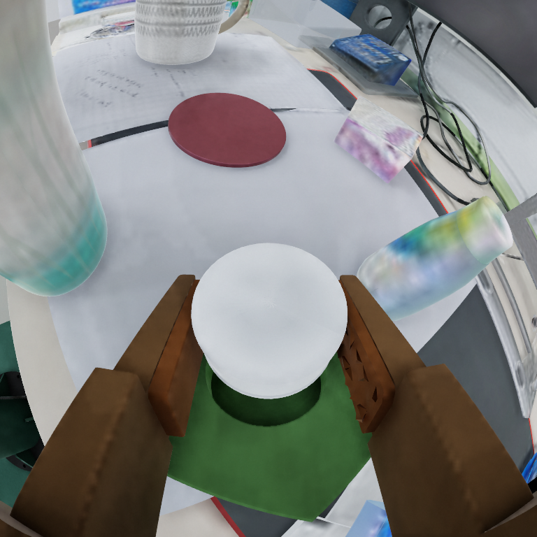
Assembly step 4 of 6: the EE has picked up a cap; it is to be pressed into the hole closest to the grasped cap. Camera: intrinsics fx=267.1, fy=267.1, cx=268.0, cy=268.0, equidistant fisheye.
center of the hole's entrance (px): [266, 367]
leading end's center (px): [268, 333]
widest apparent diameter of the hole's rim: 122 px
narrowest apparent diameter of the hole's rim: 106 px
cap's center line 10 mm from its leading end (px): [269, 316]
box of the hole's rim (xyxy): [205, 320, 326, 426]
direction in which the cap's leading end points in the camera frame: [-0.02, 0.57, 0.82]
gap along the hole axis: 16.3 mm
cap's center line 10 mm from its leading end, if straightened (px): [268, 306]
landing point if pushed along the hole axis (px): [267, 366]
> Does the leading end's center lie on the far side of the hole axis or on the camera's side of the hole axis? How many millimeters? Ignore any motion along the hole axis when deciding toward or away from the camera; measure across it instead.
0.6 mm to the far side
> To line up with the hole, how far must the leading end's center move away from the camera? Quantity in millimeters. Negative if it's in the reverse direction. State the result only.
-0.6
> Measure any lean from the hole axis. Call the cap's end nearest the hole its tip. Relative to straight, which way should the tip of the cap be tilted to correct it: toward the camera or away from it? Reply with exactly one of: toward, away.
toward
